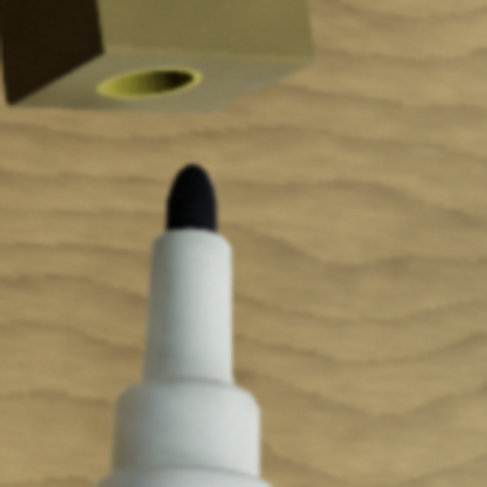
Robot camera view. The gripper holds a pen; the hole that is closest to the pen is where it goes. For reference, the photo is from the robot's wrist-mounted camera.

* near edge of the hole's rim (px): [147, 71]
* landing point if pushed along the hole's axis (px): [181, 80]

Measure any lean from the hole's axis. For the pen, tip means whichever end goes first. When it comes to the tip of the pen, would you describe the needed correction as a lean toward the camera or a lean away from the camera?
Toward

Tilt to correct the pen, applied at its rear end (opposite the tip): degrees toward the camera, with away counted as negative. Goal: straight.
-13°
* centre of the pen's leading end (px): [193, 165]
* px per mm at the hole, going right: 12.1
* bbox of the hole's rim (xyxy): [104, 70, 194, 95]
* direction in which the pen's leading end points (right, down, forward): [0.02, -0.94, 0.34]

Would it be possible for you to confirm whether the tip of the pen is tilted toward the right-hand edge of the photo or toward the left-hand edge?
It is tilted toward the right-hand edge.

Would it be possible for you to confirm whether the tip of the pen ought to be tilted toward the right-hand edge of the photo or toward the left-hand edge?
It ought to be tilted toward the left-hand edge.
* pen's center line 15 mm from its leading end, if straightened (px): [216, 344]
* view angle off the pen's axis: 65°
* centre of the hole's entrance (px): [149, 83]
